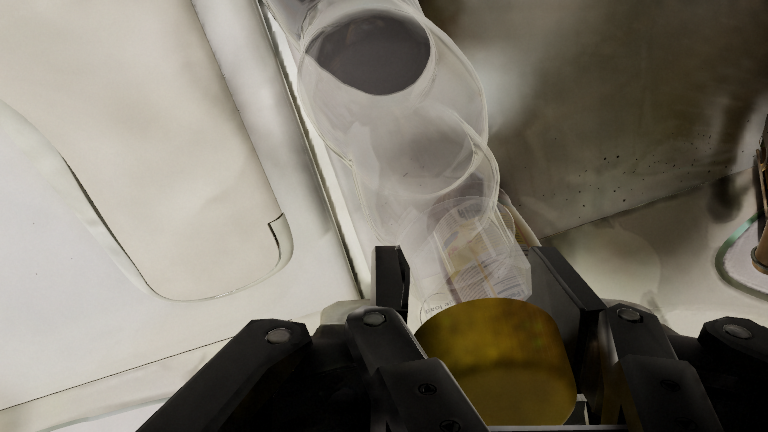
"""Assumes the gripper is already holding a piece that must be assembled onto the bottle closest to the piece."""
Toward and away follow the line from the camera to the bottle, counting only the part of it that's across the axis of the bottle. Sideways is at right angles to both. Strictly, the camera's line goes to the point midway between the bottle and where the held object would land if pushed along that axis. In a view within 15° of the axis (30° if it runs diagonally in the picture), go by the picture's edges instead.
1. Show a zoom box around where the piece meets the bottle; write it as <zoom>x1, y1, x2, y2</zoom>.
<zoom>350, 140, 640, 430</zoom>
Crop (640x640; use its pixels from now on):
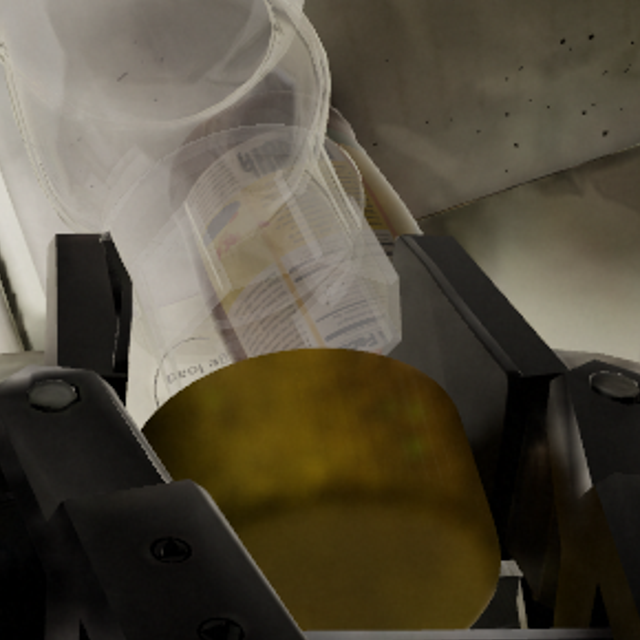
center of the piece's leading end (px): (294, 459)
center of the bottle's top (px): (285, 347)
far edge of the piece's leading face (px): (332, 549)
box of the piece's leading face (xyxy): [127, 344, 462, 557]
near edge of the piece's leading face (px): (248, 354)
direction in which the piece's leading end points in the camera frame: [-0.05, -0.64, 0.77]
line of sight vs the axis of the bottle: 54.3°
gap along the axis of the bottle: 14.0 mm
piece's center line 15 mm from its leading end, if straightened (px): (348, 585)
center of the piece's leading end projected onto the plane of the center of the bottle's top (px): (250, 357)
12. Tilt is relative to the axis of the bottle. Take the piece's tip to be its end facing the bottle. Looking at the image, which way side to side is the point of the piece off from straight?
Right
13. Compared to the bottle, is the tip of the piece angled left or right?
Right.
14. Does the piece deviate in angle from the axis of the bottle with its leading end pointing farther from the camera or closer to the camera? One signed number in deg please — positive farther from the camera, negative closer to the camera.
+6.4
